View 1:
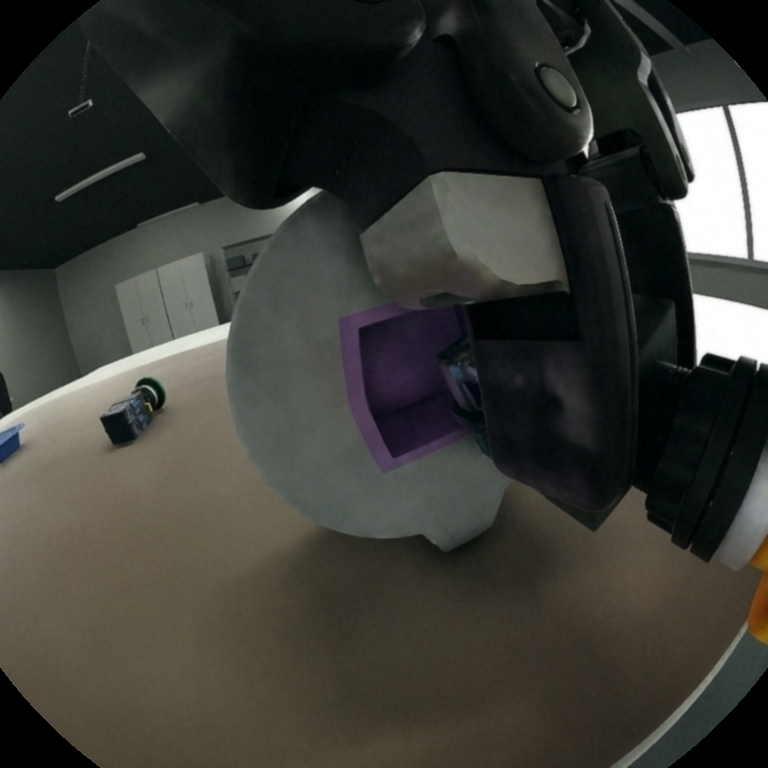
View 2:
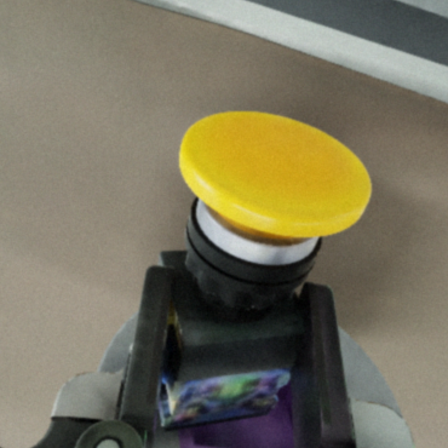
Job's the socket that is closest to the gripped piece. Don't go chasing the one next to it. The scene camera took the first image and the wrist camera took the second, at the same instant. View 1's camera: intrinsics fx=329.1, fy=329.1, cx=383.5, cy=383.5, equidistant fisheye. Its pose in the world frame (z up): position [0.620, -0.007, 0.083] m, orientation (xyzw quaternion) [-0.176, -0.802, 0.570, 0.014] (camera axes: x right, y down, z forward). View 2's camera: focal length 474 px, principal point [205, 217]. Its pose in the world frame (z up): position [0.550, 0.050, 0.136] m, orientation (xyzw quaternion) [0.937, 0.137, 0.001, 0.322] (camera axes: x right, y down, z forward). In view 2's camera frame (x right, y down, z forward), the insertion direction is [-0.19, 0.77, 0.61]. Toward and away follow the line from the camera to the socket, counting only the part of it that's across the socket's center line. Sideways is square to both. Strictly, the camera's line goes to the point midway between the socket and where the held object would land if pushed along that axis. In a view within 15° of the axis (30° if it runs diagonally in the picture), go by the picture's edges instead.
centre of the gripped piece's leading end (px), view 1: [502, 368]
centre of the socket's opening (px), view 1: [447, 372]
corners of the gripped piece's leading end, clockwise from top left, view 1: [425, 362], [529, 284], [556, 372], [470, 451]
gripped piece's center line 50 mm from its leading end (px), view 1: [700, 445]
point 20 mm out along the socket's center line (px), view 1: [506, 399]
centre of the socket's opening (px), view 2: [254, 399]
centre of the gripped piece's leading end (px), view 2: [205, 378]
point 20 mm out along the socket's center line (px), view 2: [273, 359]
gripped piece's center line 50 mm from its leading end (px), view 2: [245, 255]
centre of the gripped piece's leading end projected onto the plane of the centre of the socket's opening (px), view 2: [204, 380]
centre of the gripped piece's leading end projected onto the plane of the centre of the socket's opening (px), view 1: [499, 367]
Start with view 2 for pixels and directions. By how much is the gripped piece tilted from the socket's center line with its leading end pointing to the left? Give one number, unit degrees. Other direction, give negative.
0
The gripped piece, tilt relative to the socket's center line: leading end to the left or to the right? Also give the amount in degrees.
0°
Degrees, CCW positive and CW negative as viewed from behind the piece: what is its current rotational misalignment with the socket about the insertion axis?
17°
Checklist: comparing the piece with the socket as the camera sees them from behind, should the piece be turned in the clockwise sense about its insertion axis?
Yes
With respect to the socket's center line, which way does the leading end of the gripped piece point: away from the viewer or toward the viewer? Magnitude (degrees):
0°
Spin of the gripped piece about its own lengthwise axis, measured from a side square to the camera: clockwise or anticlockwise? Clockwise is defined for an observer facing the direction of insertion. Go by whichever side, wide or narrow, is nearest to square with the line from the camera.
anticlockwise
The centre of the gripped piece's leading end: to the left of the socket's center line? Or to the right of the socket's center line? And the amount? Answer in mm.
left, 15.5 mm
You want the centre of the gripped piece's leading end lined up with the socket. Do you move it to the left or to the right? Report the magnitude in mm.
right, 15.5 mm
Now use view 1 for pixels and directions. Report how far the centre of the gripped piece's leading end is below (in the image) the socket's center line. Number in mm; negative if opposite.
-5.7
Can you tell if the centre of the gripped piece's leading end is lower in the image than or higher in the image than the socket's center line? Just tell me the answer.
higher
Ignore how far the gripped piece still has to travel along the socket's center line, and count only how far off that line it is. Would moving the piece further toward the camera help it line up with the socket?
Yes
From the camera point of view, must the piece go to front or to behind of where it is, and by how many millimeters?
To front, 14.4 mm
